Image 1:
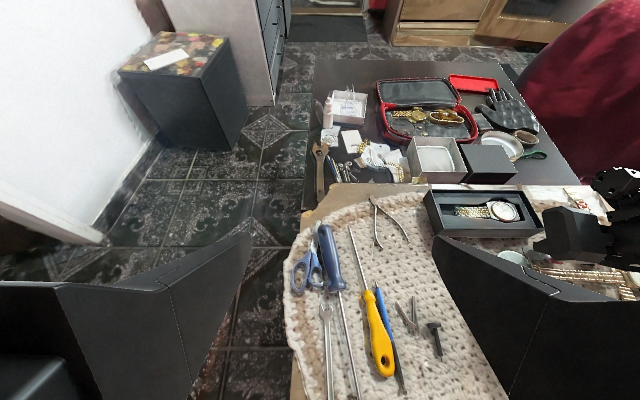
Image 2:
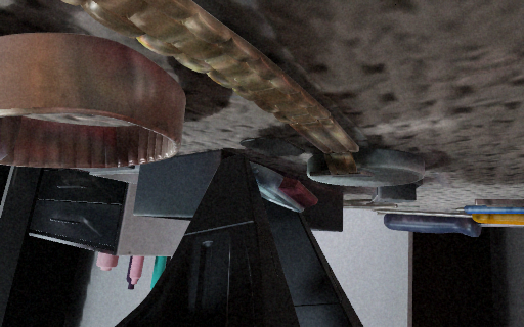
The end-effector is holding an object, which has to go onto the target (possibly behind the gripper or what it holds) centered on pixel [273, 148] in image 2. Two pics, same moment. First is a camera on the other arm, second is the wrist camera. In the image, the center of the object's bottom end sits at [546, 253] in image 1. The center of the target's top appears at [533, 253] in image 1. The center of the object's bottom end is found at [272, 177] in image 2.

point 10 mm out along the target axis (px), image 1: [538, 251]
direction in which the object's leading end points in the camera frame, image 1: [-0.22, 0.73, 0.65]
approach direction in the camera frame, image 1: [0.02, 0.50, 0.87]
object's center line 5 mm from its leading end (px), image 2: [267, 188]
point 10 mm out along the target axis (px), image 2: [271, 170]
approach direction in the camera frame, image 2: [0.07, -0.98, 0.21]
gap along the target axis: 14.8 mm
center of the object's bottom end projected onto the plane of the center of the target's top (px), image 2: [274, 144]
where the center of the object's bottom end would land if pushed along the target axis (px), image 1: [538, 256]

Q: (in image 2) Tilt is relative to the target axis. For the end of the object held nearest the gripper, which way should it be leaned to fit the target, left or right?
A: right

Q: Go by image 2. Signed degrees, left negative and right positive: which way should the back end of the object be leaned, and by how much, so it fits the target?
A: +23°

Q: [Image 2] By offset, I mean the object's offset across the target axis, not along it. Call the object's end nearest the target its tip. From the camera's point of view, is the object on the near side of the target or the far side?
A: The near side.

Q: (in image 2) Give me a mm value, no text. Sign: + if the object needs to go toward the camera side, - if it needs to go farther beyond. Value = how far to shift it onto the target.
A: -7.6

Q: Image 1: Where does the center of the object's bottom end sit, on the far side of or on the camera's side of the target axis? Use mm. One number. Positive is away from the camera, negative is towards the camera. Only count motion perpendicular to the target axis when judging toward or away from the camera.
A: 4.2

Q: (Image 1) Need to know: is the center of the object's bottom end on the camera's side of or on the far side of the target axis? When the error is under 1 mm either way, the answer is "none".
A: far side

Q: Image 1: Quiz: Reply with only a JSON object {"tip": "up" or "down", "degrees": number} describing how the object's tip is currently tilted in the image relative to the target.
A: {"tip": "down", "degrees": 12}
